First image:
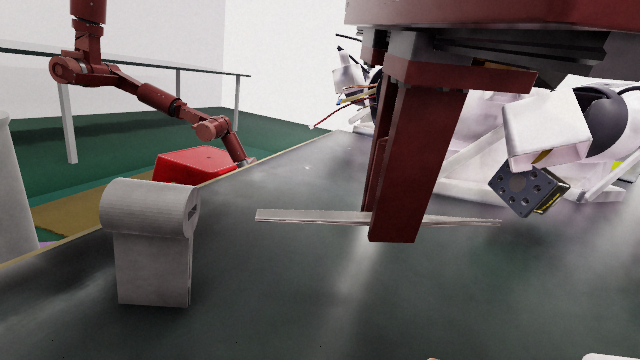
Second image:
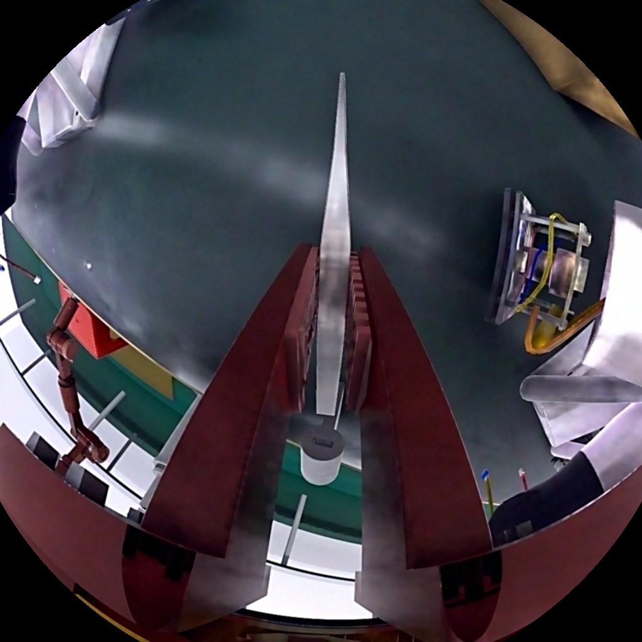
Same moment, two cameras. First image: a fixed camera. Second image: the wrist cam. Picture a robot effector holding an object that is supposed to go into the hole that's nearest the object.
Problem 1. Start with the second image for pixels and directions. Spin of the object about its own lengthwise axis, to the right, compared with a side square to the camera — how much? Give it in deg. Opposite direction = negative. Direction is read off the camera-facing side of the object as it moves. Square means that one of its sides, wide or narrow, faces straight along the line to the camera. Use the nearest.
-3
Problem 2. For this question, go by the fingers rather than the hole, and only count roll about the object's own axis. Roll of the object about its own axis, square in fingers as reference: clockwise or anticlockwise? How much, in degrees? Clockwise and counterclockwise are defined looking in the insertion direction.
clockwise, 3 deg
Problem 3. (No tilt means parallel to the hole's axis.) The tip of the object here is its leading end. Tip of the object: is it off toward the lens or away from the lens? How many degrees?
Away from the lens, 4°
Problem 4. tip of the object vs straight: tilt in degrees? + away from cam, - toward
+4°
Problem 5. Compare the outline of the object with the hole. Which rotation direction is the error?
Counterclockwise
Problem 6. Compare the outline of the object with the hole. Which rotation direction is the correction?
Clockwise
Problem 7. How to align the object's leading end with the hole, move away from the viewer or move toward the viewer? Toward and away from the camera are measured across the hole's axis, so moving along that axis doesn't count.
away
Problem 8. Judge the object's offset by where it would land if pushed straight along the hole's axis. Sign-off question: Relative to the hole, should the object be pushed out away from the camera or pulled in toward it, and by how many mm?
Out away from the camera, 2 mm
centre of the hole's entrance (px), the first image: [192, 212]
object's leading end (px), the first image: [256, 215]
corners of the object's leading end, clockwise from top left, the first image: [257, 208], [257, 212], [255, 221], [255, 218]
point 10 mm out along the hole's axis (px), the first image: [214, 214]
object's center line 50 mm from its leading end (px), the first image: [360, 218]
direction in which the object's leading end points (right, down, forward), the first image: [-0.99, -0.05, -0.10]
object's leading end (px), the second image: [325, 412]
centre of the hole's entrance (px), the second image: [322, 442]
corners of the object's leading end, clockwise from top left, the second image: [316, 410], [334, 412], [334, 415], [316, 413]
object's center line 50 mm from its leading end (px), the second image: [332, 323]
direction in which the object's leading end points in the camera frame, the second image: [-0.03, 0.83, 0.56]
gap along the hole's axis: 29 mm
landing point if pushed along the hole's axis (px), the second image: [322, 445]
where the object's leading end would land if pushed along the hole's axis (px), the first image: [192, 208]
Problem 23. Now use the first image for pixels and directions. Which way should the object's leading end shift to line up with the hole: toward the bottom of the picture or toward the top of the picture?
down
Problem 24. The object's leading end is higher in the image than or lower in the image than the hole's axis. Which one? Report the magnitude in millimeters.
higher, 2 mm
